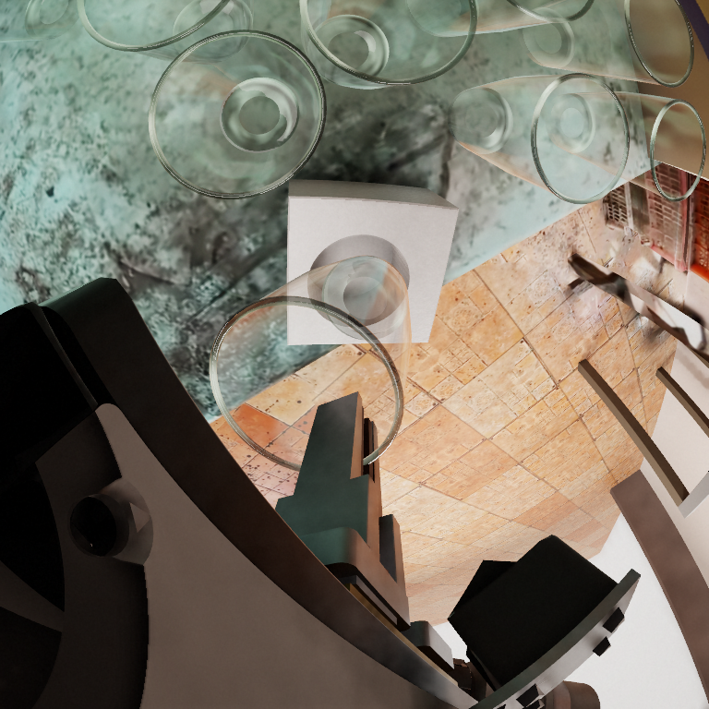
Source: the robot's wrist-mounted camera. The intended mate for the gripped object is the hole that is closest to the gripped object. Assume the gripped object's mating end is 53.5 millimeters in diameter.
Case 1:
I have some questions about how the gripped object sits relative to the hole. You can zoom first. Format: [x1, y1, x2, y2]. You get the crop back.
[190, 210, 570, 590]
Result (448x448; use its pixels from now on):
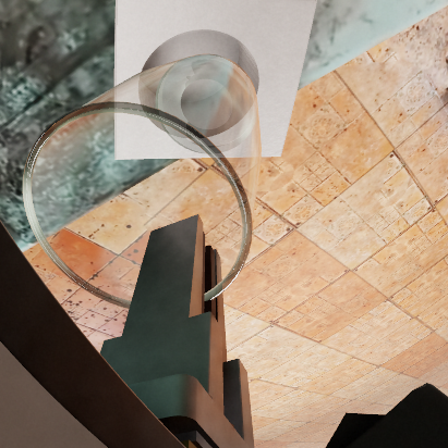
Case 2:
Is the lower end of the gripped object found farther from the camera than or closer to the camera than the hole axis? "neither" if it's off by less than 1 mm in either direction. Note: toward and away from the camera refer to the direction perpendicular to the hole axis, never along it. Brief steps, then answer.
Leading end at (208, 101), hole at (199, 87)
Gap along the axis ≈ 10.7 mm
Pushed straight in, it lands at (204, 90)
Its miss has a component of 4.8 px farther from the camera
Scale that way ≈ 1.8 px/mm
Offset = 4.8 / 1.8 = 2.7 mm
Answer: farther
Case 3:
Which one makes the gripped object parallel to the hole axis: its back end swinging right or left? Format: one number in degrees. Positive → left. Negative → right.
-16
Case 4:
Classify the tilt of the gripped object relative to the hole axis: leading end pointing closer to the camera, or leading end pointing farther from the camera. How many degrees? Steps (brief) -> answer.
Leading end at (208, 101)
50 mm back along its center line: (182, 138)
If it were straight, that would be at (234, 165)
The difference has a component of 35.7 px closer to the camera
At about 2.19 px/mm, that's 35.7 / 2.19 = 16.3 mm
Its back end leans asin(16.3 / 50) = 19° that way, so its leading end points farther from the camera
Answer: 19 degrees farther
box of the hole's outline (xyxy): [138, 29, 258, 138]
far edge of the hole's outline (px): (218, 134)
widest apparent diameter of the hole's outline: 122 px
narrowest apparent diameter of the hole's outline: 107 px
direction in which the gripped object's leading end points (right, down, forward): [0.22, -0.42, 0.88]
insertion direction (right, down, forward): [-0.16, -0.61, 0.78]
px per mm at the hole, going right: 2.1
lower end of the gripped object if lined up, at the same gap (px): (204, 97)
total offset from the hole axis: 3.0 mm
